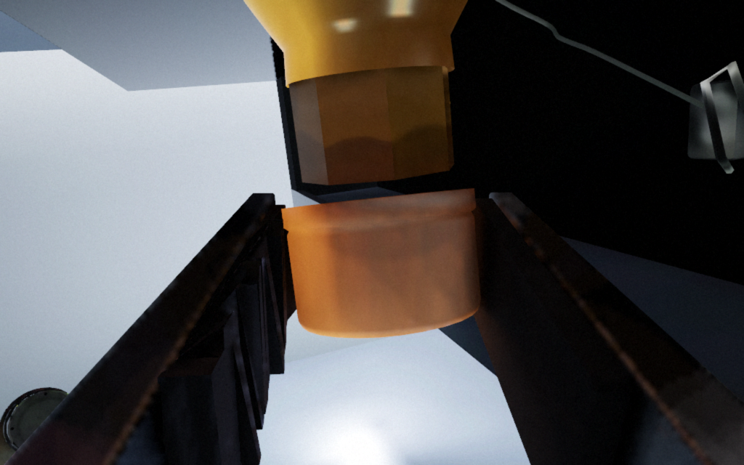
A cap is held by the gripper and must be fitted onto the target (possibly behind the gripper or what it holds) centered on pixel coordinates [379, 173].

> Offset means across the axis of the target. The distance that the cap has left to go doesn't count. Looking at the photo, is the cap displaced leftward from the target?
Yes

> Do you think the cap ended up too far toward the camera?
Yes

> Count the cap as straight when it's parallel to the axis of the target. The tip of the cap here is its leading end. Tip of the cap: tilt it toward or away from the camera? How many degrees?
Toward, 9.6°

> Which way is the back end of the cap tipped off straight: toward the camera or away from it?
The back end is tipped toward the camera.

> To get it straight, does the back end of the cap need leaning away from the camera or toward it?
Away from the camera
